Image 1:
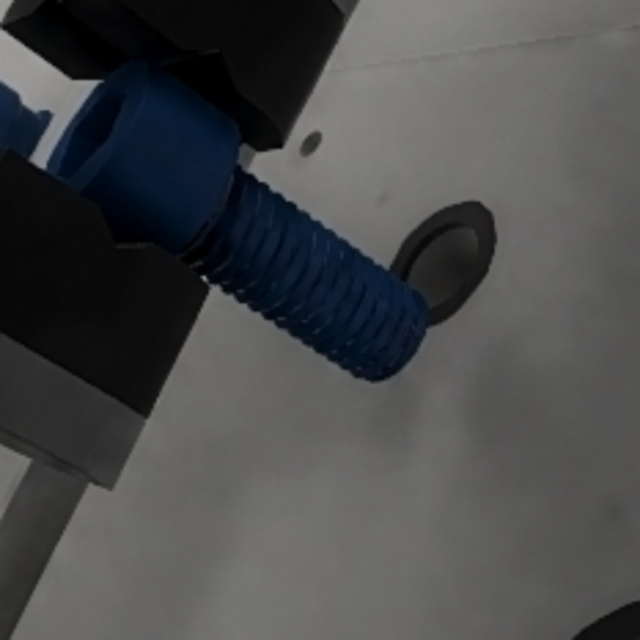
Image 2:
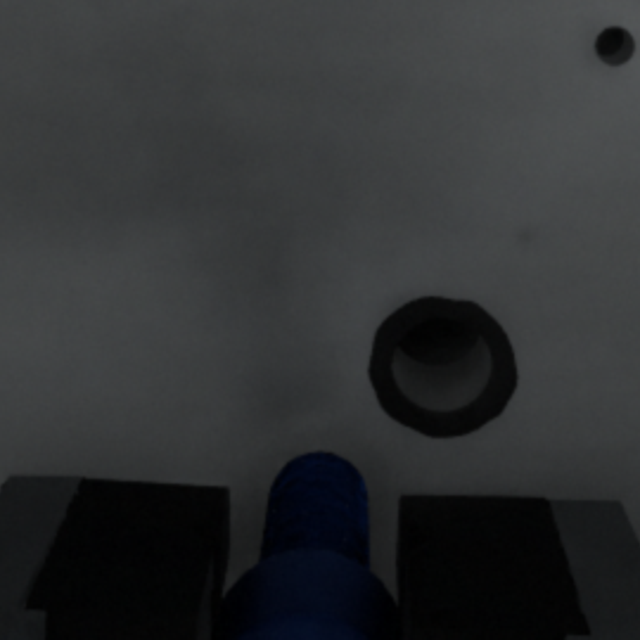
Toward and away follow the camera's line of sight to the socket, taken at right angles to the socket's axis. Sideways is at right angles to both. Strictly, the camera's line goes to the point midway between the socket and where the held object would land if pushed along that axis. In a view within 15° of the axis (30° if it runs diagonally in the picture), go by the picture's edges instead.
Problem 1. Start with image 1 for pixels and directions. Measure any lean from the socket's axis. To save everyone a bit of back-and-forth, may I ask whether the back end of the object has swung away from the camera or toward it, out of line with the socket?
Away
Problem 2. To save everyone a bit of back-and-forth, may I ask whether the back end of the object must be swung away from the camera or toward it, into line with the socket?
Toward
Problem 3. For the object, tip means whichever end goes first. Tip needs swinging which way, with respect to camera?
Away from the camera.
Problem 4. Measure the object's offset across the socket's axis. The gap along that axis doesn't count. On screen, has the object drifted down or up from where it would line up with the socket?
Down
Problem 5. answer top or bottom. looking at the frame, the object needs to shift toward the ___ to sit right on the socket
top
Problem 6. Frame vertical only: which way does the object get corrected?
Toward the top
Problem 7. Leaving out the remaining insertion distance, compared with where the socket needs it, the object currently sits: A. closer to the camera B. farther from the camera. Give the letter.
A
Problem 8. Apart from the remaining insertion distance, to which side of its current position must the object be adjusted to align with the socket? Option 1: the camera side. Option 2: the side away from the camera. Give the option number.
2
